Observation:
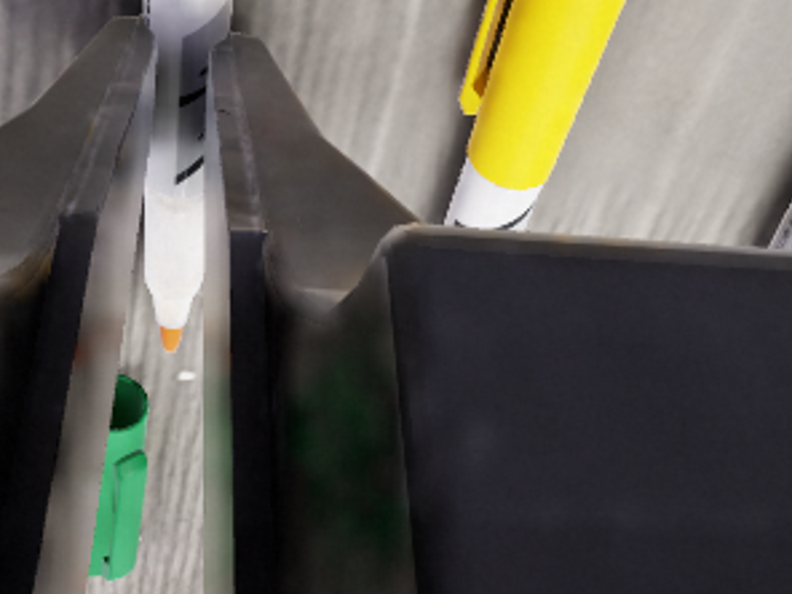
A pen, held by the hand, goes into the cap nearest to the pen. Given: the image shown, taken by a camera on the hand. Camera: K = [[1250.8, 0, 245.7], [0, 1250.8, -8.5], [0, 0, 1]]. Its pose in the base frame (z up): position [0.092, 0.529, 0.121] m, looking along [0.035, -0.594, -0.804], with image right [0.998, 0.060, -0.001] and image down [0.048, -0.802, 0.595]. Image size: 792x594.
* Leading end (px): (170, 349)
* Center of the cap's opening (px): (113, 402)
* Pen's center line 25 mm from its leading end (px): (176, 231)
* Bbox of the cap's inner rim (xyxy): [83, 377, 143, 428]
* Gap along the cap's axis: 14 mm
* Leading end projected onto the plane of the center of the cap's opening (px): (161, 407)

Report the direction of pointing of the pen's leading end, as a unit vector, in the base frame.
[-0.01, -1.00, -0.01]

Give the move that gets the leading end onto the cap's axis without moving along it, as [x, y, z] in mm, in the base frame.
[-7.2, 0.5, -0.2]

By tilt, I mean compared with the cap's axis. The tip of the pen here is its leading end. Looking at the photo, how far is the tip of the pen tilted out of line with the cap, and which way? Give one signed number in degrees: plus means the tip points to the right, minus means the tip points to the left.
4°

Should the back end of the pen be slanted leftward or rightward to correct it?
It should be slanted rightward.

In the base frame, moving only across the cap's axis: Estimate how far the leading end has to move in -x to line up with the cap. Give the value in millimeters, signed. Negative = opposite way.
7

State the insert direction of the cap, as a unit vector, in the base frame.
[-0.07, -1.00, 0.01]

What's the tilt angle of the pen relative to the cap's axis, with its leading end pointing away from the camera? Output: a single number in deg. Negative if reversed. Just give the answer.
1
